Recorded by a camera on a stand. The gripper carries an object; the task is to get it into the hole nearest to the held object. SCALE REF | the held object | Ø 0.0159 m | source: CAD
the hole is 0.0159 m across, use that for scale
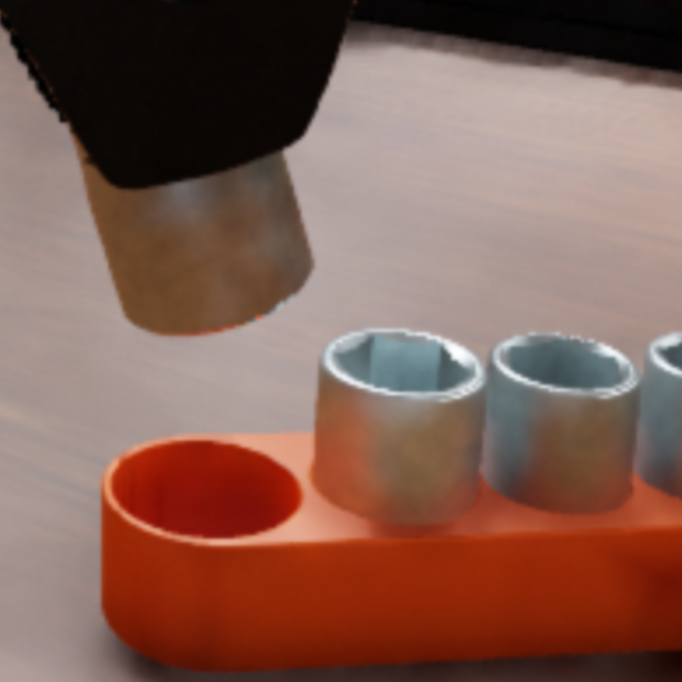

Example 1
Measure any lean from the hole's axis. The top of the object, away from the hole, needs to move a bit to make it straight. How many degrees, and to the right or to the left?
17.3° to the right
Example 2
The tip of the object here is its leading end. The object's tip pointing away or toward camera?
away
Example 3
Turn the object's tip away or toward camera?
toward
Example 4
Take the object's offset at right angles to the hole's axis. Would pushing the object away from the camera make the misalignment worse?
No
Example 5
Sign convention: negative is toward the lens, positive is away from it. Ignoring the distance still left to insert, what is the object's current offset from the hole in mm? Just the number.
-3.1
